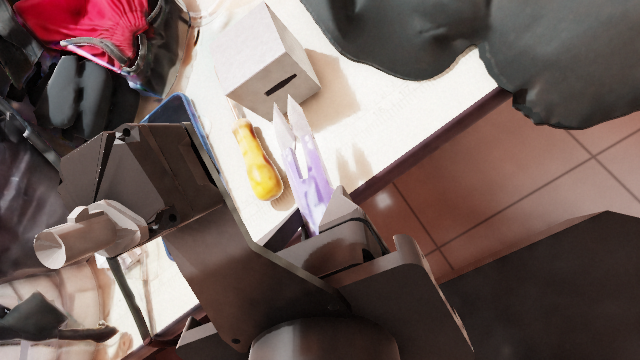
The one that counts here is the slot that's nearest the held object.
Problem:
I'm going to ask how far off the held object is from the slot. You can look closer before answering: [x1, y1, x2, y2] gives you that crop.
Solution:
[150, 0, 390, 240]
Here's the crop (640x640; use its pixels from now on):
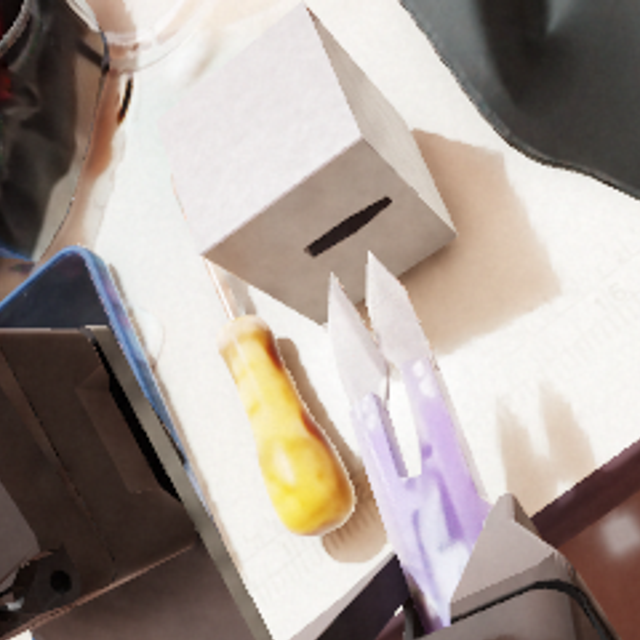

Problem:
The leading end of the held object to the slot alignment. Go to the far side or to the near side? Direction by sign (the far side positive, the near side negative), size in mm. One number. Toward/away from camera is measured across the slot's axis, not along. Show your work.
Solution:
Leading end at [350, 261], slot at [348, 227]
Gap along the axis ≈ 22.6 mm
Pushed straight in, it lands at [324, 197]
Its miss has a component of 36.3 px to the near side
Scale that way ≈ 2.33 px/mm
Offset = 36.3 / 2.33 = 15.6 mm
So: 15.6

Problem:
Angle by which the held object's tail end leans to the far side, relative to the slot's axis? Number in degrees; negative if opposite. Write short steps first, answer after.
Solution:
Leading end at [350, 261]
50 mm back along its center line: [407, 427]
If it were straight, that would be at [413, 420]
The difference has a component of 4.4 px to the far side
At about 1.65 px/mm, that's 4.4 / 1.65 = 2.7 mm
Its tail end leans asin(2.7 / 50) = 3° that way, so its leading end points to the near side
So: 3

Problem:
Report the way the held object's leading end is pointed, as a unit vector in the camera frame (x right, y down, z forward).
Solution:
[-0.32, -0.90, 0.28]
